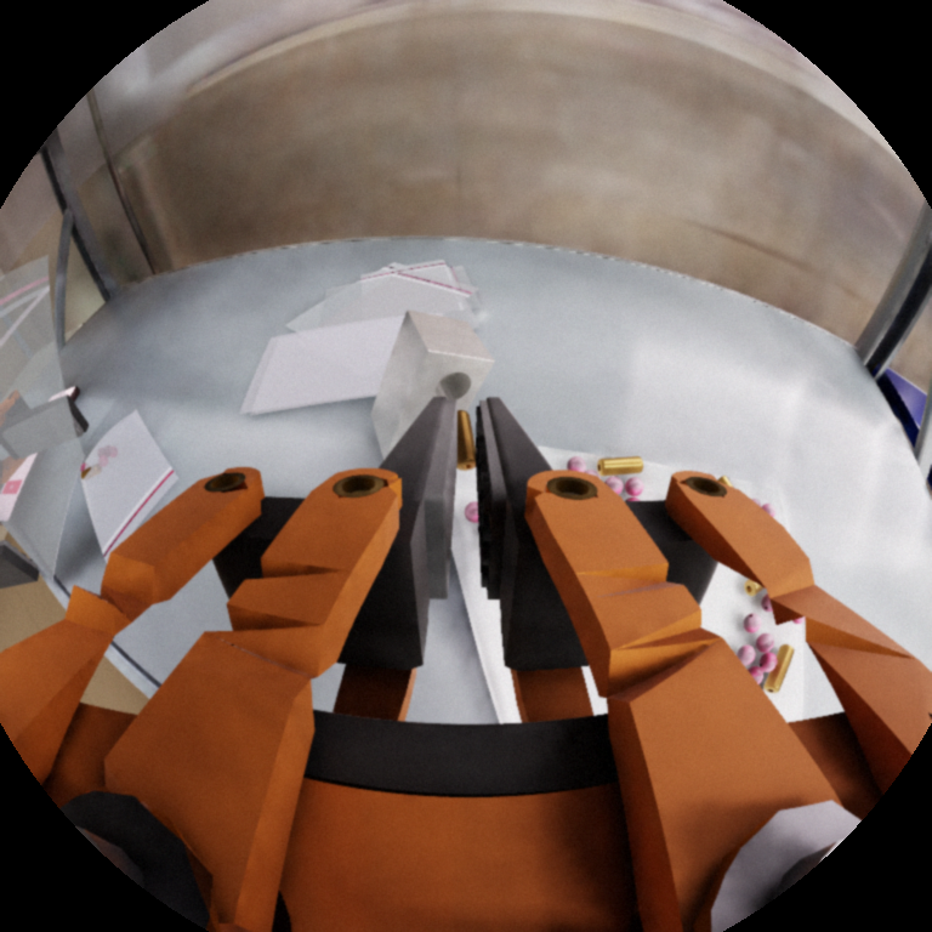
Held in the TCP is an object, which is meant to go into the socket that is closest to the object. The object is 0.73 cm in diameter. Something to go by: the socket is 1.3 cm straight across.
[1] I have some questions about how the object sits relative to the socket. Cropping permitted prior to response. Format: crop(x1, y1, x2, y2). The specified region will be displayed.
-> crop(380, 310, 520, 450)
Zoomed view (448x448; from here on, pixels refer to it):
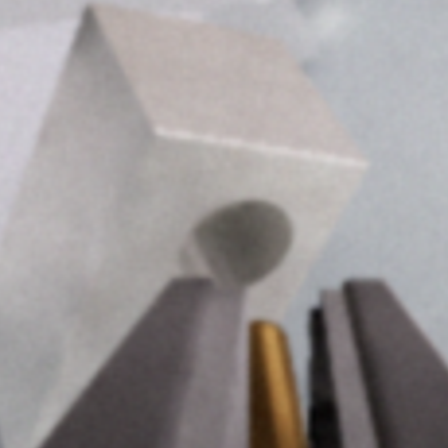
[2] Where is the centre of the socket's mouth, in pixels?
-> x=236, y=247
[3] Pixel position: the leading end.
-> x=252, y=336
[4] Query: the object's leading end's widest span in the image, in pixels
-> 70
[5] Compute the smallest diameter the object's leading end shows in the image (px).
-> 38
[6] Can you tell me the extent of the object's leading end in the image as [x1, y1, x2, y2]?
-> [217, 316, 286, 355]
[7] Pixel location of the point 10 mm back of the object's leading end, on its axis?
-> x=266, y=417
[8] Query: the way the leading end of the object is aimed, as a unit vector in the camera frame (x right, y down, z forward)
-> [-0.15, -0.89, 0.43]
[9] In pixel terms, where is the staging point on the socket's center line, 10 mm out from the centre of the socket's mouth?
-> x=269, y=309
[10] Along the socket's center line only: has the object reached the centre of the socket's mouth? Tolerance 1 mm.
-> No
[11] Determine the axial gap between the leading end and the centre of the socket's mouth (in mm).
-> 9.5
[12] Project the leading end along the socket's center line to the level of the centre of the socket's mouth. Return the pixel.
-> x=222, y=277
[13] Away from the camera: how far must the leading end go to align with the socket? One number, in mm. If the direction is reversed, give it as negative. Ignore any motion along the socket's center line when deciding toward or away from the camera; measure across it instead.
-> -3.3
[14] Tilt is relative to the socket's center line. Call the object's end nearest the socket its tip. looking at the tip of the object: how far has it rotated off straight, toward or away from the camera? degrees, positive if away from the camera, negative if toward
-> -5°
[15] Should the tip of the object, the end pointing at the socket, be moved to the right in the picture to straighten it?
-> No
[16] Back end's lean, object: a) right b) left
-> b
